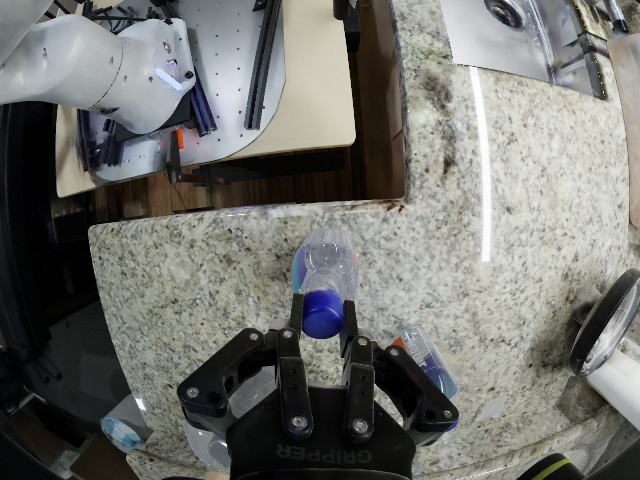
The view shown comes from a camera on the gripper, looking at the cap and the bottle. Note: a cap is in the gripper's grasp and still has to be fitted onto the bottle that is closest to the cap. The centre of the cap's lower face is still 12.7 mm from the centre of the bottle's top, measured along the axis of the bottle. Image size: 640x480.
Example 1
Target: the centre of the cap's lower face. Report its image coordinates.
(321, 304)

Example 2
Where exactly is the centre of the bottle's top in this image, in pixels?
(322, 295)

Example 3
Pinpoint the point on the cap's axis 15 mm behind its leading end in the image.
(321, 317)

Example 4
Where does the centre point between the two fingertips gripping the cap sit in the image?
(321, 307)

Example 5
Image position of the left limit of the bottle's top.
(306, 293)

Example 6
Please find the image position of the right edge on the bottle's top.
(339, 297)

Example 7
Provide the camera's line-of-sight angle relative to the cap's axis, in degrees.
38°

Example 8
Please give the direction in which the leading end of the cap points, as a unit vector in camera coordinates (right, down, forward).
[0.00, -0.42, 0.91]

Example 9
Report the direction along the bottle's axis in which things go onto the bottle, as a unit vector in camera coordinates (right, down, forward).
[0.06, -0.16, 0.99]

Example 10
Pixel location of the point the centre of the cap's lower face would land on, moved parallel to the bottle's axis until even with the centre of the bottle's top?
(322, 298)

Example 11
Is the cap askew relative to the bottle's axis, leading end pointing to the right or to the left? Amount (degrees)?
Left, 5°

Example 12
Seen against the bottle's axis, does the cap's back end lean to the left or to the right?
Right

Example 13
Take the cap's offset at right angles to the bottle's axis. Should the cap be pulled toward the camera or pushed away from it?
pulled

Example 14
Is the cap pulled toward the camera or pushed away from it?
pushed

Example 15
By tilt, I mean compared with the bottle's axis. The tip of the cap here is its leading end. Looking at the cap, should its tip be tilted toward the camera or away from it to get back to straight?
away

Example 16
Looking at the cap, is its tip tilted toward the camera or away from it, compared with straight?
toward
